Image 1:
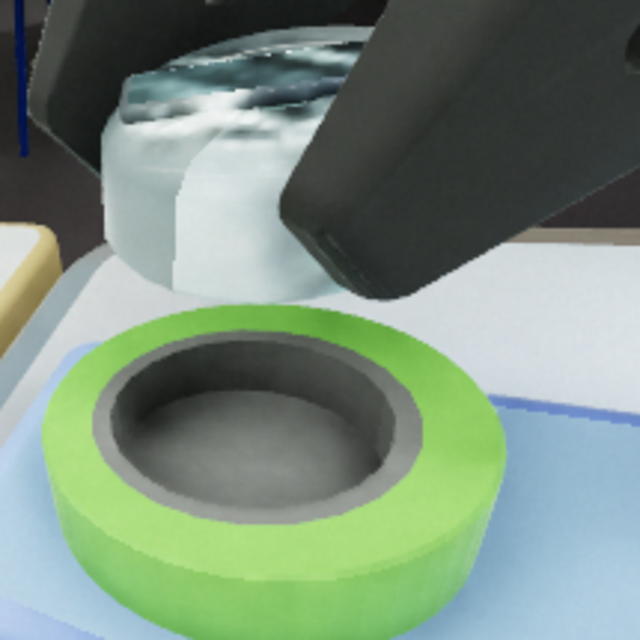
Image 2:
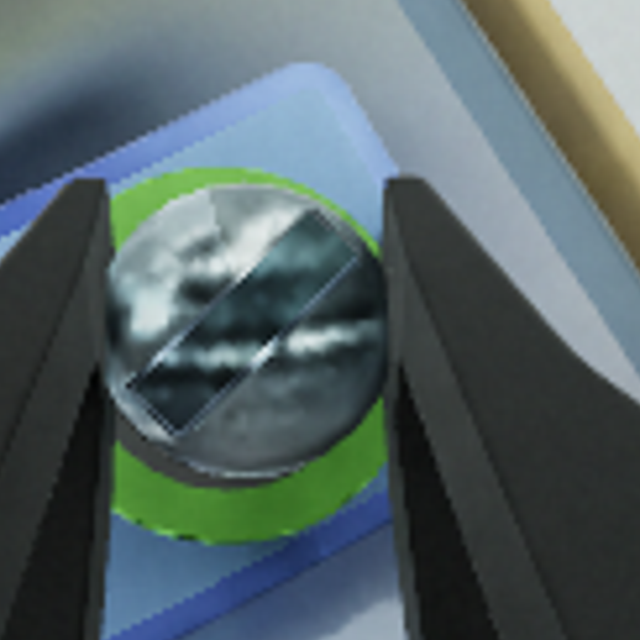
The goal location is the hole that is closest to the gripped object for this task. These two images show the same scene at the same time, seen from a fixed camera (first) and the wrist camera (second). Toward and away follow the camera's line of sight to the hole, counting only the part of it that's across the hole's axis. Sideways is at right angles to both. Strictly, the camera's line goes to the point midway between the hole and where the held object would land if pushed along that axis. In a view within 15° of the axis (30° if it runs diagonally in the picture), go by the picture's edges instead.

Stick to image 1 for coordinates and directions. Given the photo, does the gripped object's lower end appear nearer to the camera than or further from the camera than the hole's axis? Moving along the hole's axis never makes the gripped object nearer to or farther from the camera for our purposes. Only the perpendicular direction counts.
Further
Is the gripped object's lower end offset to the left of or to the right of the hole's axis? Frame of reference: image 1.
Right
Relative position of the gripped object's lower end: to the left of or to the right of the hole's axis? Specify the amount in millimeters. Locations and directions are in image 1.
Right, 1.0 mm
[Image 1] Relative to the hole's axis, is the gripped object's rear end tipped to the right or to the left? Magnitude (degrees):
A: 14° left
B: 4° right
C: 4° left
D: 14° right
B
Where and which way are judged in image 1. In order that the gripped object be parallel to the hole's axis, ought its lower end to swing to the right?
Yes
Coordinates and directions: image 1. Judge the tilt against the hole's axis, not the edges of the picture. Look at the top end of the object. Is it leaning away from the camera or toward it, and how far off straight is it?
Toward the camera, 3 degrees
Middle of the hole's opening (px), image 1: (240, 415)
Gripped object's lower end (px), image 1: (257, 217)
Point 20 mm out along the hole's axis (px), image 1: (242, 244)
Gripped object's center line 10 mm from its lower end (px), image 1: (272, 101)
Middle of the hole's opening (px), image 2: (224, 351)
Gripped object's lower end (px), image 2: (246, 340)
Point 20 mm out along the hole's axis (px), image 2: (242, 323)
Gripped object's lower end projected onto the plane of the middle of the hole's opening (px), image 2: (226, 368)
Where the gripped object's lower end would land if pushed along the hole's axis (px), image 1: (252, 406)
